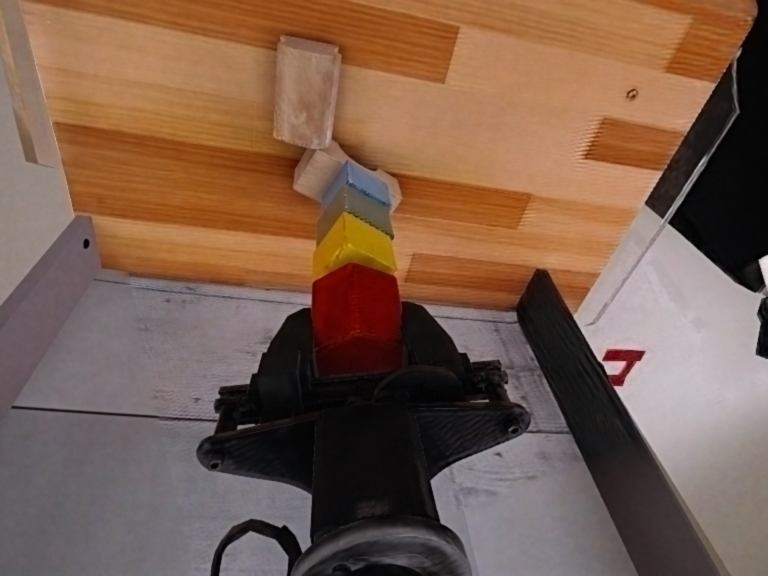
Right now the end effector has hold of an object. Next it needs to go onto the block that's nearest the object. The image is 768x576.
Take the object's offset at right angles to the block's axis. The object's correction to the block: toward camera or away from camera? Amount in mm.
Toward camera, 5.9 mm.

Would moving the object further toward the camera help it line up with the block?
Yes

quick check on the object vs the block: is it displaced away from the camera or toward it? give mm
away from the camera, 5.9 mm

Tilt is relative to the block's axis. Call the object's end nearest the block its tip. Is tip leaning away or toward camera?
toward
